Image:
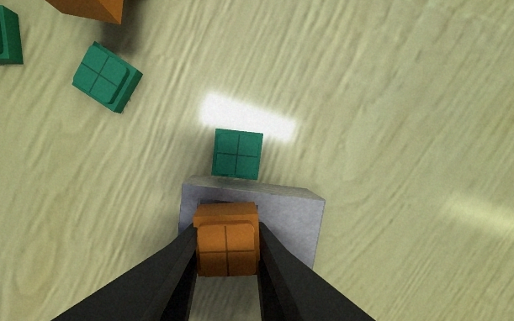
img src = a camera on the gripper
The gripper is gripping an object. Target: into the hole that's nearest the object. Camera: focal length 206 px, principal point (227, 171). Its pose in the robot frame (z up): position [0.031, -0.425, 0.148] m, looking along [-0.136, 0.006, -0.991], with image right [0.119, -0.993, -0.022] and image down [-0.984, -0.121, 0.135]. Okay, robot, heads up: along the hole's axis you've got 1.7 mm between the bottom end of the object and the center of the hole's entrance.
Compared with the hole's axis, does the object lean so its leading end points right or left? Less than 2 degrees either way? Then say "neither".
neither
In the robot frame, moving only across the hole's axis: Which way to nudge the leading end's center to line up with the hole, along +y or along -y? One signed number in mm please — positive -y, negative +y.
-2
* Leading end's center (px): (228, 229)
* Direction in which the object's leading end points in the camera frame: [0.03, -0.16, 0.99]
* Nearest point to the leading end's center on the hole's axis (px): (224, 231)
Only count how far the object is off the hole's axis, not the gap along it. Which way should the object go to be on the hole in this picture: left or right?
left
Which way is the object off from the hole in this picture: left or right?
right
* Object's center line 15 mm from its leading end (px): (227, 242)
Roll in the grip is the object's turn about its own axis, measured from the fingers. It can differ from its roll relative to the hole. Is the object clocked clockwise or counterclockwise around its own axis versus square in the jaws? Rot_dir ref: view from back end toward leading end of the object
Counterclockwise
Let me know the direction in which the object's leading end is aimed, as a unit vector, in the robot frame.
[0.03, -0.01, -1.00]
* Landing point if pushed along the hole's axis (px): (228, 228)
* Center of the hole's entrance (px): (224, 230)
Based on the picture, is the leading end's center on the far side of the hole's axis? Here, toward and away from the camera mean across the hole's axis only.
No
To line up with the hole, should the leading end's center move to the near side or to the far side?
Far side
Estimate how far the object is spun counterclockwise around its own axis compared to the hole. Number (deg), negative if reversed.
10
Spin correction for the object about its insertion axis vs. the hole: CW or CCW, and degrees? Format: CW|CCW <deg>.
CW 10
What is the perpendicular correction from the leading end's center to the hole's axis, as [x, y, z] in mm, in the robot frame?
[-1.8, 2.1, 0.0]
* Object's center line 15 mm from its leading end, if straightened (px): (227, 241)
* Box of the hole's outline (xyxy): [191, 197, 258, 261]
